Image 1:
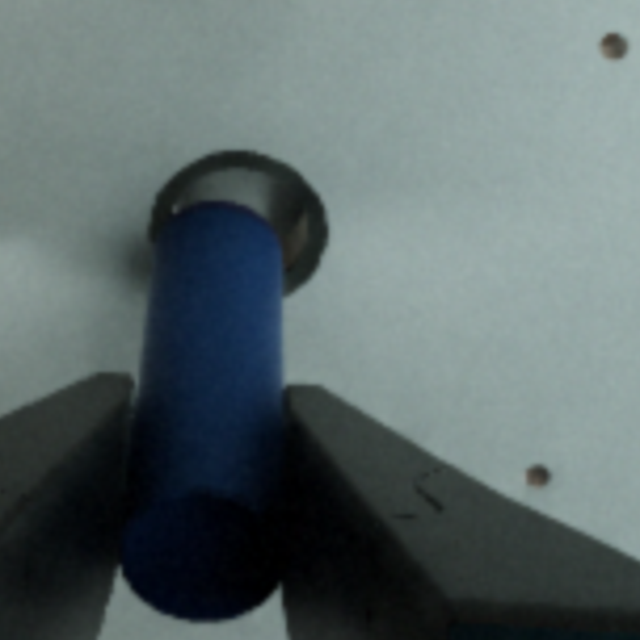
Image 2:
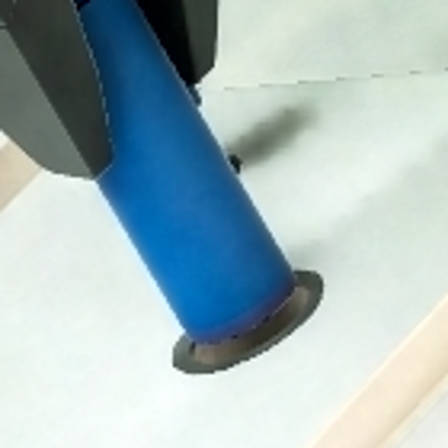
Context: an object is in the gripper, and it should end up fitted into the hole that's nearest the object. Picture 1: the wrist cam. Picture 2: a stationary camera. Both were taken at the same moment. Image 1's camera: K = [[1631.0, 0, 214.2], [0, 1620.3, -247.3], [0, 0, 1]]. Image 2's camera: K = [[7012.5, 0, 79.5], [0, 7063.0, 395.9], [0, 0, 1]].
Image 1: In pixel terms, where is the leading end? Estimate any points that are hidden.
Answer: [217, 254]
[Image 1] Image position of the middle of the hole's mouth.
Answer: [238, 229]
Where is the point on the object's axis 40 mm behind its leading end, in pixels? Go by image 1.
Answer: [204, 488]
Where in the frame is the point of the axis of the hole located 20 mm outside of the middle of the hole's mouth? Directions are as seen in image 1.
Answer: [234, 331]
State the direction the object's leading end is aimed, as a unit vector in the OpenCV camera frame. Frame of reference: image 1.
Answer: [0.03, -0.29, 0.96]
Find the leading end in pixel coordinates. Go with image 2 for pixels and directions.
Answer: [243, 308]
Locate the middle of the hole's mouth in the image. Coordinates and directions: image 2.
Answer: [249, 321]
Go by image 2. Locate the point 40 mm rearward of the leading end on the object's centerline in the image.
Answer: [93, 53]
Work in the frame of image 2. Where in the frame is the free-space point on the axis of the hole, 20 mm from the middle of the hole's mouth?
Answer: [174, 195]
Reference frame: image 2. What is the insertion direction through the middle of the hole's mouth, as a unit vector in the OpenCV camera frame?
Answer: [0.48, 0.79, 0.38]
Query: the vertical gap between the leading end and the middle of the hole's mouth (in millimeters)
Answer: 0 mm
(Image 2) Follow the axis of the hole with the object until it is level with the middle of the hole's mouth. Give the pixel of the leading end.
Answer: [243, 310]
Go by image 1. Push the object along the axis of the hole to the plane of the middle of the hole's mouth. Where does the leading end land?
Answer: [217, 253]
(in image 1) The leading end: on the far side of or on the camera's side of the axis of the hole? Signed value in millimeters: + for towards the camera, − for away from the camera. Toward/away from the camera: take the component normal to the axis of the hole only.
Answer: -3
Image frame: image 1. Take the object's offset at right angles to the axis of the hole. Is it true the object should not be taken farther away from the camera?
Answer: Yes
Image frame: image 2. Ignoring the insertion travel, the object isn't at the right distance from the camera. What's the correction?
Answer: Bring it closer to the camera.
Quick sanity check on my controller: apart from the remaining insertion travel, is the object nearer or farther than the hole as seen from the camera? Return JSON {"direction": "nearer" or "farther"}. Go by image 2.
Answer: {"direction": "farther"}
